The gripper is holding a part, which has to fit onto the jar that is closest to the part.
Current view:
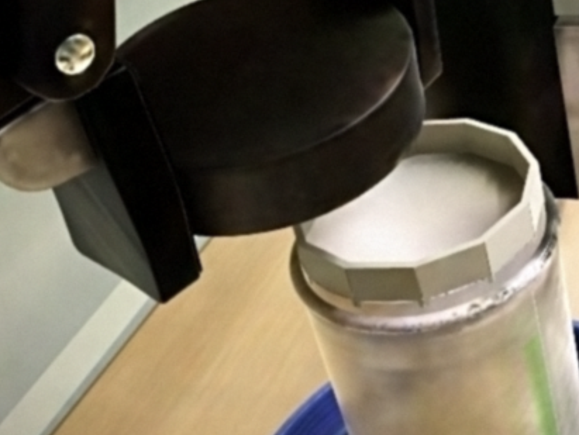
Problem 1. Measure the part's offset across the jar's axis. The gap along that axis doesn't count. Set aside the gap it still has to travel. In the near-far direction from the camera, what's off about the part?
It's too near the camera.

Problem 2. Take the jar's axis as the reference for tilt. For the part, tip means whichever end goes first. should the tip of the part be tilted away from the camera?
no

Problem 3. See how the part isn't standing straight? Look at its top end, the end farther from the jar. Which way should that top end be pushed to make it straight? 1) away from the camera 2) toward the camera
1

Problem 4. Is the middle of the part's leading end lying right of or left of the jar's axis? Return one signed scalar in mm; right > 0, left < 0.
-20

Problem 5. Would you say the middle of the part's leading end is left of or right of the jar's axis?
left

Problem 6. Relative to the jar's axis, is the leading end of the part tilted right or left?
left

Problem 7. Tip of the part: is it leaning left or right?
Left.

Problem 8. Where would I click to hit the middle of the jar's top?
(413, 185)

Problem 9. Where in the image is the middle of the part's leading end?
(268, 125)

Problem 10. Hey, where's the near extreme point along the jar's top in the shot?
(441, 259)

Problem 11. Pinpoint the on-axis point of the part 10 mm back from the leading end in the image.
(253, 74)

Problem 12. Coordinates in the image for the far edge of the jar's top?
(390, 126)

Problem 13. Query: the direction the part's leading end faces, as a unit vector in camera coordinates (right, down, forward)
[0.10, 0.81, 0.58]

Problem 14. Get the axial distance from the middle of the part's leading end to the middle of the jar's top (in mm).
20 mm

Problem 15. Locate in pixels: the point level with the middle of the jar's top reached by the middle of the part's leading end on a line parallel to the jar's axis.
(301, 226)

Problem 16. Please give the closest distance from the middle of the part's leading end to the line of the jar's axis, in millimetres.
20 mm
